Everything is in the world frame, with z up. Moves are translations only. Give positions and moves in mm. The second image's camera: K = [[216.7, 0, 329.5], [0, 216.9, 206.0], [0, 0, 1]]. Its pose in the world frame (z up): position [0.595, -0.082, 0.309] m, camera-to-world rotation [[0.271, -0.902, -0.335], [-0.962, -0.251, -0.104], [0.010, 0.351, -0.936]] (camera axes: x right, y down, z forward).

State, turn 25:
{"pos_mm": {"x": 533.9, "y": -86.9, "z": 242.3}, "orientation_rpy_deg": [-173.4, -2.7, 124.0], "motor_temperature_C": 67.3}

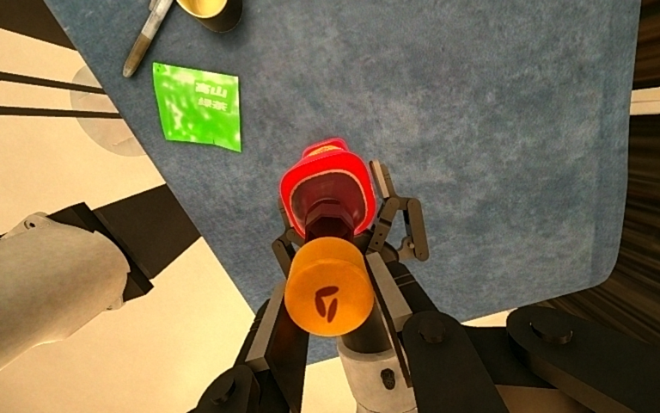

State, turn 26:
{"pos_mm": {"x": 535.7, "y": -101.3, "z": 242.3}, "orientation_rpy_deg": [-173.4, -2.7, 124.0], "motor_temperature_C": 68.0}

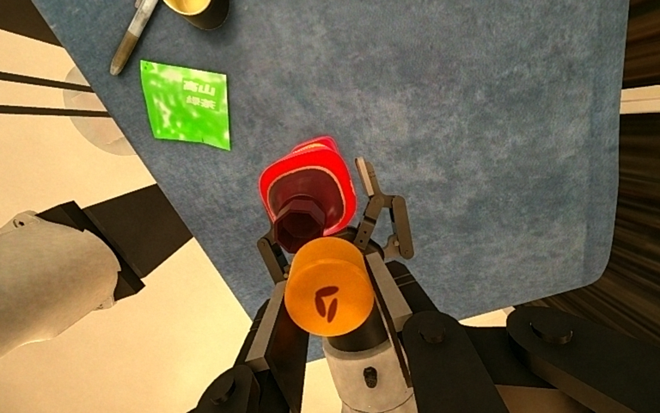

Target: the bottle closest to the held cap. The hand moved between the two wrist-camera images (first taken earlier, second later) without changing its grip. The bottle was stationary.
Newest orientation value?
[-173.4, -2.7, 124.0]
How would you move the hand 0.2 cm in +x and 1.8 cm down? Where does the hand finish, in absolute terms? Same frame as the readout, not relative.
{"x": 537.7, "y": -101.3, "z": 224.3}
